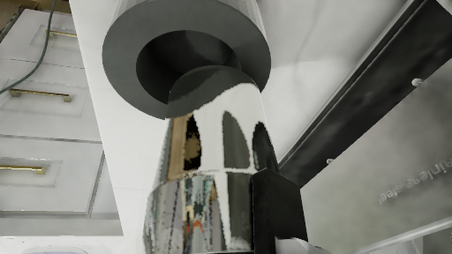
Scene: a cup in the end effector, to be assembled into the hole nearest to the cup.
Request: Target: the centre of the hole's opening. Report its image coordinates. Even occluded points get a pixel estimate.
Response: (189, 75)

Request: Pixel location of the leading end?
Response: (214, 95)

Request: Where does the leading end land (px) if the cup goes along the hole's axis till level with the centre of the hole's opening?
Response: (214, 91)

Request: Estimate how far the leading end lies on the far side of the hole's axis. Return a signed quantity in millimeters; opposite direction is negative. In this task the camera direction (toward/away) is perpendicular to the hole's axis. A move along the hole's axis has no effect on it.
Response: 13.7

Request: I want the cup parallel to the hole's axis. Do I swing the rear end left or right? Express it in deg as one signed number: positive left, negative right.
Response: 0

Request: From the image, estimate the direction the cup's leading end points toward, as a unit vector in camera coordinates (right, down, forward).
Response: [-0.05, -0.82, 0.57]

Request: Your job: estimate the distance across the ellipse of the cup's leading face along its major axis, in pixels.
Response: 83

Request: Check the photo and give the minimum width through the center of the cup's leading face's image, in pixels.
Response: 56

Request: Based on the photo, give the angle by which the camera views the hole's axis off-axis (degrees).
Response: 43

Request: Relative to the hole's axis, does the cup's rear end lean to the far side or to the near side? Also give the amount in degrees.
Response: 1° to the far side

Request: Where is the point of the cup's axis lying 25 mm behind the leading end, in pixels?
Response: (216, 127)

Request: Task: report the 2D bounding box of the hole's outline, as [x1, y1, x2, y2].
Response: [135, 30, 241, 109]

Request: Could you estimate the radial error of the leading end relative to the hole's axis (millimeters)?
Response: 20.4
